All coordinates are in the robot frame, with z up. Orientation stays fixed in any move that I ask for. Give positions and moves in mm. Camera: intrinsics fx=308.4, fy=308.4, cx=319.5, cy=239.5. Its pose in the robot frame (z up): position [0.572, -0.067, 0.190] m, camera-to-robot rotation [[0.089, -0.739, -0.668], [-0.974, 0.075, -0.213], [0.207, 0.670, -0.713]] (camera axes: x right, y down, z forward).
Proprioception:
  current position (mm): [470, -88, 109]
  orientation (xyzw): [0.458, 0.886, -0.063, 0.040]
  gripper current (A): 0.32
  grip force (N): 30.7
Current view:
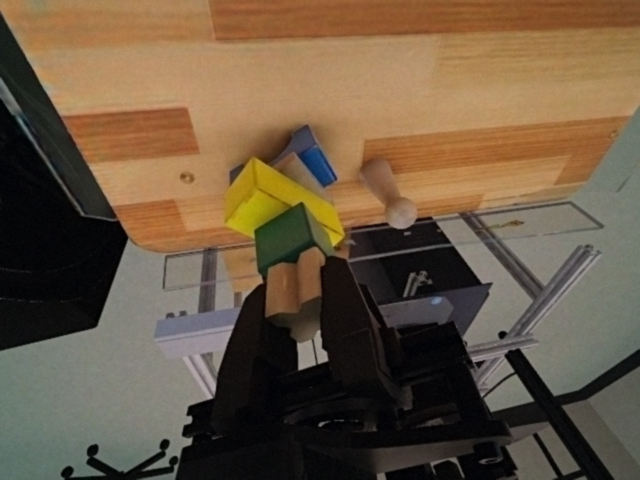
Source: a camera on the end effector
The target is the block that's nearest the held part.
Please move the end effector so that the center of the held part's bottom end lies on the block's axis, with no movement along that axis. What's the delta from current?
[-4, 1, 0]

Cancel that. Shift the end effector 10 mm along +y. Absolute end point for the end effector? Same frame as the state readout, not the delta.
[470, -78, 109]
